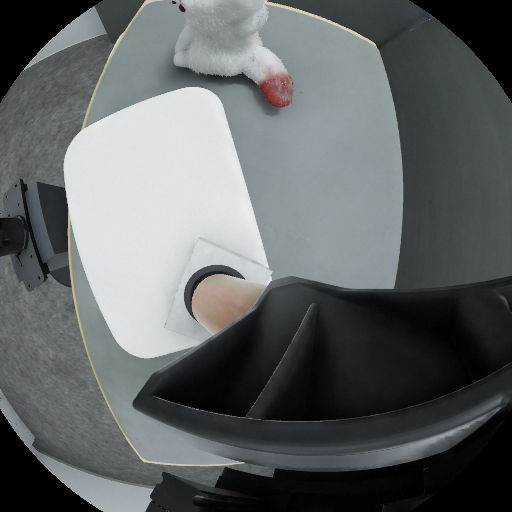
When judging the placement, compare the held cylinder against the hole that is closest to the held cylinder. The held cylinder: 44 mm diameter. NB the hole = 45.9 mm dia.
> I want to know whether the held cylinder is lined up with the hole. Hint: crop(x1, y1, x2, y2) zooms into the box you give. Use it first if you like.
crop(150, 240, 270, 360)
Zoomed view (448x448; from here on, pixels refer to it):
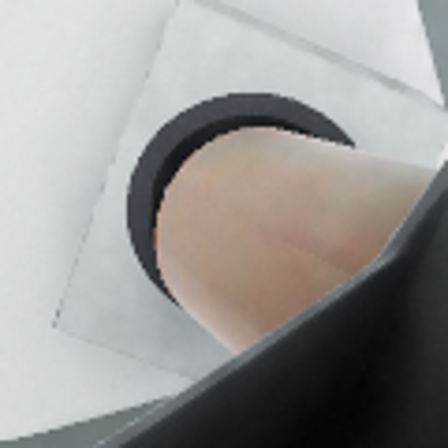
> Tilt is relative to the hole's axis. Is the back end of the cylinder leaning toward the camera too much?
Yes
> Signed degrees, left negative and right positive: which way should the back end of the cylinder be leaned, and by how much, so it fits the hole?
-23°
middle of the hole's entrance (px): (251, 216)
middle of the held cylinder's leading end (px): (255, 231)
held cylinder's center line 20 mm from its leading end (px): (301, 256)
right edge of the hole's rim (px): (353, 203)
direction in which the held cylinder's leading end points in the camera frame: [-0.58, -0.04, 0.81]
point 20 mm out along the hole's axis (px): (256, 251)
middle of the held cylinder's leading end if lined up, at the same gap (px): (254, 233)
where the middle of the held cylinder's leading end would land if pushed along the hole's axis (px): (253, 214)
